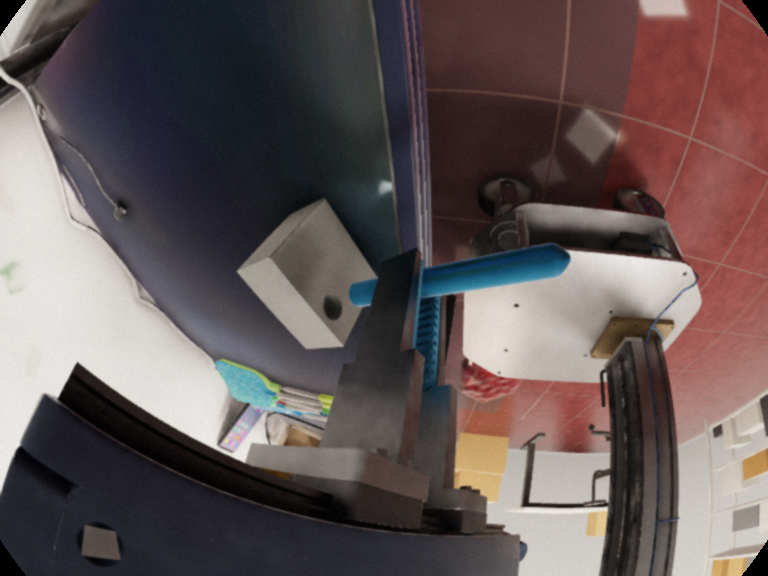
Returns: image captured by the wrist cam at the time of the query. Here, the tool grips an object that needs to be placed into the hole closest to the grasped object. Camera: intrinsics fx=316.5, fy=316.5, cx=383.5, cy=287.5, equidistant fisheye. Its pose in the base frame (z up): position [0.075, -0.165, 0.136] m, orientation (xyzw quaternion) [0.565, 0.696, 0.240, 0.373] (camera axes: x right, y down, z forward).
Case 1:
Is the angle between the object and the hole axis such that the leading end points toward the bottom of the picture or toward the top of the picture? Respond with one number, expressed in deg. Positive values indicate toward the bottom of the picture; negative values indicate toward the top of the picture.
-1
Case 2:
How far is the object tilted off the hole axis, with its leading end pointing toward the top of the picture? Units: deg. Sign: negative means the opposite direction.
1
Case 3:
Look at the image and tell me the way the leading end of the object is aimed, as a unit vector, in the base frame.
[0.63, -0.77, -0.07]
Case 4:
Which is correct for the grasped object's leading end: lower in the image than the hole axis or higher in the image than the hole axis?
higher
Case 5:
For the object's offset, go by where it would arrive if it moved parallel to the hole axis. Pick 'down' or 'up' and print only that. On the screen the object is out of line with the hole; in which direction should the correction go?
down
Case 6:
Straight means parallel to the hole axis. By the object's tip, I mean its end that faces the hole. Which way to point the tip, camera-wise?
Toward the camera.
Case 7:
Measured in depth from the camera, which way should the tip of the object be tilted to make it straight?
Toward the camera
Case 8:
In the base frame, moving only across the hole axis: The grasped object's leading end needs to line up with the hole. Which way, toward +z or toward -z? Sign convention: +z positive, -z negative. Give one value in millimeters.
-0.5
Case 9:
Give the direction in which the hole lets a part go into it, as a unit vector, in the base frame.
[0.60, -0.80, 0.00]
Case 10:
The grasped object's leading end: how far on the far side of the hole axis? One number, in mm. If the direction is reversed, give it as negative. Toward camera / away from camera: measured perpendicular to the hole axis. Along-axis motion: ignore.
-4.4
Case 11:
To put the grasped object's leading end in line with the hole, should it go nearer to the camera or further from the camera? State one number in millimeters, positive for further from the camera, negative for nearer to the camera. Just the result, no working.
4.4
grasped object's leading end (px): (357, 294)
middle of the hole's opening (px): (332, 306)
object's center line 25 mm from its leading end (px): (399, 287)
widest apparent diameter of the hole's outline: 27 px
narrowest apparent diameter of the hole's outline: 18 px
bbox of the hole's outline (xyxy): [323, 293, 342, 320]
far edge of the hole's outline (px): (341, 305)
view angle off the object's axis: 48°
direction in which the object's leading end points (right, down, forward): [-0.78, 0.14, 0.61]
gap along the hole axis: 21.2 mm
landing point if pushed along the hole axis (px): (325, 301)
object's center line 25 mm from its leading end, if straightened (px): (401, 285)
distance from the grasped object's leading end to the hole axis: 5.8 mm
